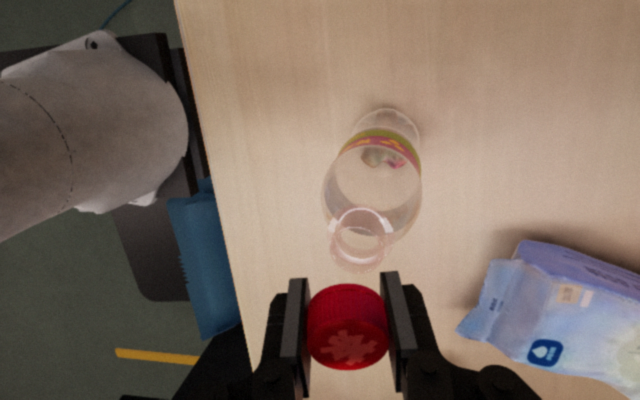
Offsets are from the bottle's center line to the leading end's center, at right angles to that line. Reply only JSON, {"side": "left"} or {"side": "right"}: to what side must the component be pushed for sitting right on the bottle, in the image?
{"side": "left"}
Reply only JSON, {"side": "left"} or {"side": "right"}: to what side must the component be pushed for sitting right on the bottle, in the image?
{"side": "left"}
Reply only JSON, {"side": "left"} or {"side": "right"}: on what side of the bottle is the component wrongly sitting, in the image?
{"side": "right"}
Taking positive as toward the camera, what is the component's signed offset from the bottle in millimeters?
-6.9 mm
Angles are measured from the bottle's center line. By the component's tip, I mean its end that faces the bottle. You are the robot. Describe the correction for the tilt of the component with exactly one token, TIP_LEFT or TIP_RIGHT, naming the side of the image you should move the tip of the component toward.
TIP_RIGHT
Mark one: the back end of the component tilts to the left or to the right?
right
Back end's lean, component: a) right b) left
a
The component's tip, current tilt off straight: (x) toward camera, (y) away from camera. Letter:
x
